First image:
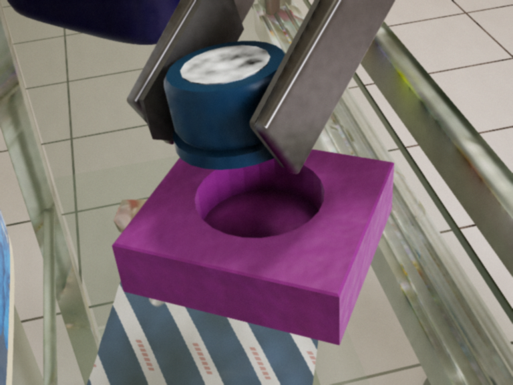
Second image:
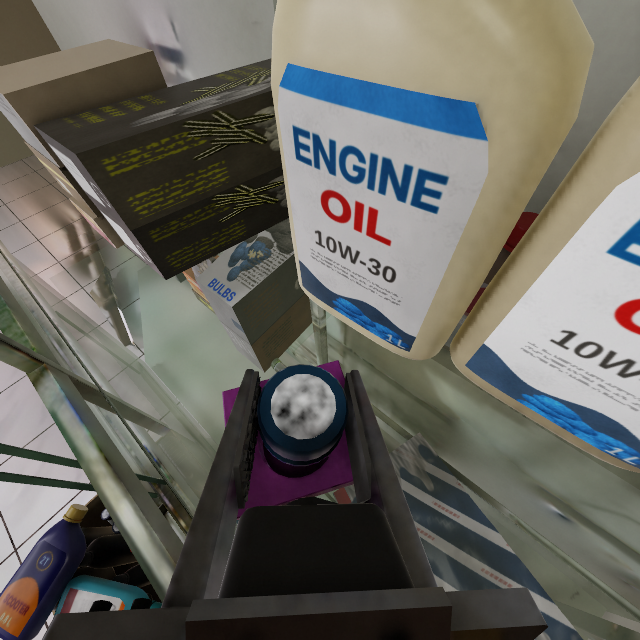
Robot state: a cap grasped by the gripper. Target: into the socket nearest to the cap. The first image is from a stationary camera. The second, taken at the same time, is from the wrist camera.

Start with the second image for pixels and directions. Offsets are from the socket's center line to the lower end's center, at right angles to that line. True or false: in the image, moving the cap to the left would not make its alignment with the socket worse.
True

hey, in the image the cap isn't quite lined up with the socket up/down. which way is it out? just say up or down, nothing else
up

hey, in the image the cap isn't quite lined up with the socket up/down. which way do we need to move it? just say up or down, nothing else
down

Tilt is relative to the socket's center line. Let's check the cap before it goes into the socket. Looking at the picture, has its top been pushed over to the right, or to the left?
Right
